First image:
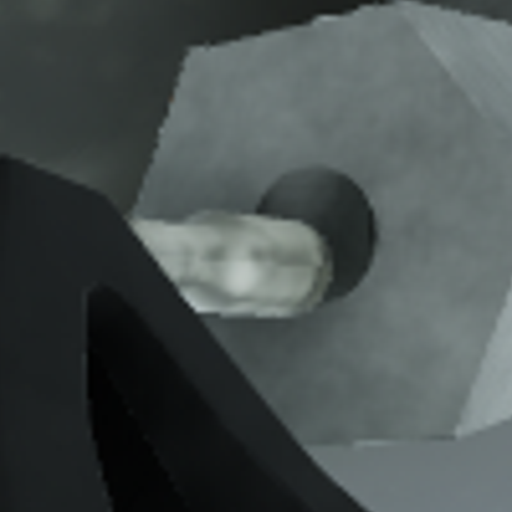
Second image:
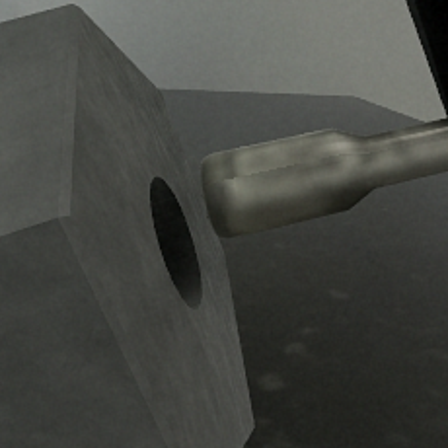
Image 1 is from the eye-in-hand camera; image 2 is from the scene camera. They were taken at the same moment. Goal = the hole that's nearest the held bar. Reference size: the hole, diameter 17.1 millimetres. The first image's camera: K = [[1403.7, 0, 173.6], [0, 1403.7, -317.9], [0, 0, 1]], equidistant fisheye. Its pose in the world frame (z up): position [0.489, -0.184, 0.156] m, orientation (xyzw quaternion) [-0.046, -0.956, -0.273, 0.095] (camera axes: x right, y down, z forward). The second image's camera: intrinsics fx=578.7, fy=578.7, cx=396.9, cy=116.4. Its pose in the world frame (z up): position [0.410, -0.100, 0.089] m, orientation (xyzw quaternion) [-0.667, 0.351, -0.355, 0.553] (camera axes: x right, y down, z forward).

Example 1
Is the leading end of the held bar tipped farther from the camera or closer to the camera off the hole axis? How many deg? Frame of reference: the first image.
3.2° closer

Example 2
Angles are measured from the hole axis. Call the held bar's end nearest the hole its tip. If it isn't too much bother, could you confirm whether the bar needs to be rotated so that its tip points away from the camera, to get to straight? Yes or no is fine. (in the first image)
Yes

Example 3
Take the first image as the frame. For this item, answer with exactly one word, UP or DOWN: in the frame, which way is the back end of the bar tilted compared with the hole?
UP
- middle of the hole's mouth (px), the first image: (312, 235)
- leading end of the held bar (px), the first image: (297, 268)
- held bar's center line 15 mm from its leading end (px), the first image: (218, 262)
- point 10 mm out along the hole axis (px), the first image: (268, 237)
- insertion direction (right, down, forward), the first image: [0.58, 0.30, 0.76]
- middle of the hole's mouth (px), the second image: (177, 241)
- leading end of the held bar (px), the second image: (208, 198)
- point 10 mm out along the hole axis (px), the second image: (256, 214)
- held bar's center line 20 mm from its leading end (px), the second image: (361, 164)
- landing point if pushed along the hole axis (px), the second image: (169, 211)
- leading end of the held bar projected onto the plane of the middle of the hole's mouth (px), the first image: (318, 266)

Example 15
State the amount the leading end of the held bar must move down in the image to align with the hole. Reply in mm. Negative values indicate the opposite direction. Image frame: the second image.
+3.8

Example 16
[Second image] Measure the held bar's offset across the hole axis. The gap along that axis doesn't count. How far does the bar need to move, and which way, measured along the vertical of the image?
3.8 mm toward the bottom

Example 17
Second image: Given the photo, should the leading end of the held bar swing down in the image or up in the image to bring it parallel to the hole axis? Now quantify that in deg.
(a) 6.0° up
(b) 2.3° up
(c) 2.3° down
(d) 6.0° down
d

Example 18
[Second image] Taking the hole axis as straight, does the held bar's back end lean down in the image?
yes
